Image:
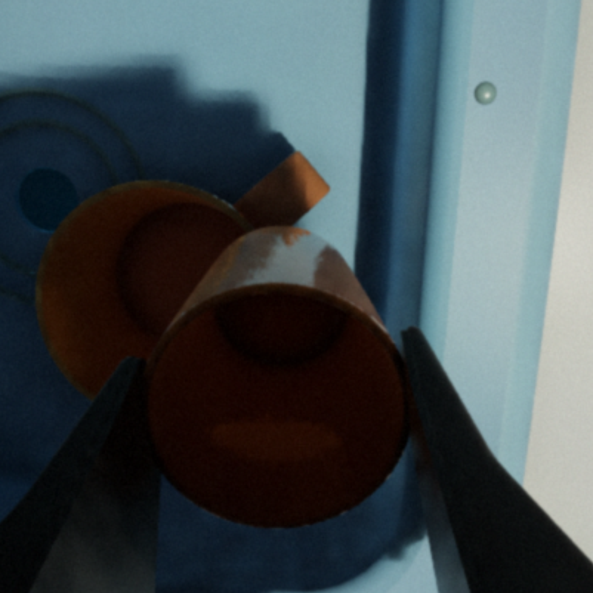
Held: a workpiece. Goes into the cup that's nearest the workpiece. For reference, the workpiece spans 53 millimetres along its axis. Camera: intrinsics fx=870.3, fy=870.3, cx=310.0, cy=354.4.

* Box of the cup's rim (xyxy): [42, 187, 274, 417]
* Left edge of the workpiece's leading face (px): (207, 297)
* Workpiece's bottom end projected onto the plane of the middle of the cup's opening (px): (289, 277)

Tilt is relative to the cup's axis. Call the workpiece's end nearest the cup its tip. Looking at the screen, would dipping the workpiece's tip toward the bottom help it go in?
Yes

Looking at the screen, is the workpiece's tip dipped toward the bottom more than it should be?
No

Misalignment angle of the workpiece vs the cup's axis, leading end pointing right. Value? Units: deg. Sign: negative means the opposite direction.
-4
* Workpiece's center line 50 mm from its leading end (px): (276, 407)
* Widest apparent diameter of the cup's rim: 239 px
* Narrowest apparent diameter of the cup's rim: 224 px

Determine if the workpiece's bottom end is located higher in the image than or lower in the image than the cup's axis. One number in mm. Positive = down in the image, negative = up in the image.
-7.5
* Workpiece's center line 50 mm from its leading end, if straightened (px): (253, 363)
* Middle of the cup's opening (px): (157, 307)
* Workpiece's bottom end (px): (281, 296)
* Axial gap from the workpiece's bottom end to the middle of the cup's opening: 22.8 mm
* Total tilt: 9°
